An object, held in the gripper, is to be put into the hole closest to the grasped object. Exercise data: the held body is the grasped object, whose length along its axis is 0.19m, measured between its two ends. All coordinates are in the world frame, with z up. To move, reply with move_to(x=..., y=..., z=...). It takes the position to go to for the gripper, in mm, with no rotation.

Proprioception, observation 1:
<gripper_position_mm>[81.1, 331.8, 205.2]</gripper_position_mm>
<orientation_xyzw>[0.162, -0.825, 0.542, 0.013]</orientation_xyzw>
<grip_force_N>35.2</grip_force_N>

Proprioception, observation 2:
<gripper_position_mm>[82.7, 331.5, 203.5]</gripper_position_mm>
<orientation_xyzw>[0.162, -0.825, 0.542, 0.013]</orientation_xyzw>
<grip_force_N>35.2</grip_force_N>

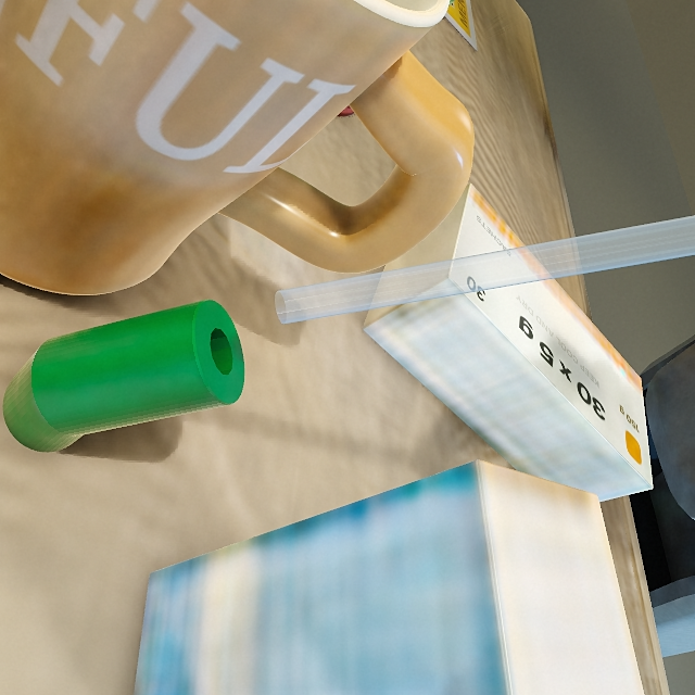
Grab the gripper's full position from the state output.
[82.7, 331.5, 203.5]
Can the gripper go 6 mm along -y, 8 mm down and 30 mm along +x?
move_to(x=112.7, y=325.5, z=195.5)
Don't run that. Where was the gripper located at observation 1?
[81.1, 331.8, 205.2]
